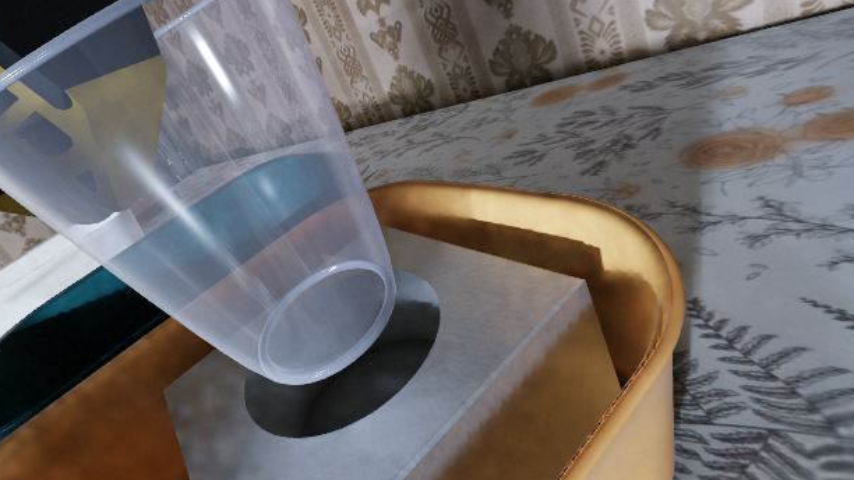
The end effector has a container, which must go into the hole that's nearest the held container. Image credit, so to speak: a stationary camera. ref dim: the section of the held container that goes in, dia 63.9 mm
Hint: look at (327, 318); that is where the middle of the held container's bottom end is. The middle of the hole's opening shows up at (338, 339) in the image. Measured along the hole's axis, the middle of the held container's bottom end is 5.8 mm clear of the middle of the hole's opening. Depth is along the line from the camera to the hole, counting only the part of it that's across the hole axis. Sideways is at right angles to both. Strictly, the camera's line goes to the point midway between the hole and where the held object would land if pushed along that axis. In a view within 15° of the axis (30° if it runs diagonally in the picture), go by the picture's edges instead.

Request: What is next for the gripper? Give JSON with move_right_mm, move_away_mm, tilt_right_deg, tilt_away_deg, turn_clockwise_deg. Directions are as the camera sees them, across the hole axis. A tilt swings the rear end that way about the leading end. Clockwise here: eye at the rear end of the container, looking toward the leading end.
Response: {"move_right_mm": -0.5, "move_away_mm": -4.6, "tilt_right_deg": 4, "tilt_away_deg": 3, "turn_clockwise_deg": 0}
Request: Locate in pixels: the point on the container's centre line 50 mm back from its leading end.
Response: (234, 195)
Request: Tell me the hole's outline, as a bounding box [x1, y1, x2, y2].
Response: [244, 269, 440, 437]
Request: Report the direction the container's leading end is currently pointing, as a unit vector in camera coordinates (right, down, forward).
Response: [0.48, 0.77, 0.42]
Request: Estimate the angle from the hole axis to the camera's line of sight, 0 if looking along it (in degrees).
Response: 55°
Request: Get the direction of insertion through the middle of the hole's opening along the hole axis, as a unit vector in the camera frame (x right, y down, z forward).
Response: [0.44, 0.82, 0.37]
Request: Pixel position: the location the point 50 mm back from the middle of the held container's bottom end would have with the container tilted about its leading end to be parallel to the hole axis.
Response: (244, 186)
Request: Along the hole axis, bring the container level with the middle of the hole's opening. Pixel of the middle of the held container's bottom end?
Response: (335, 331)
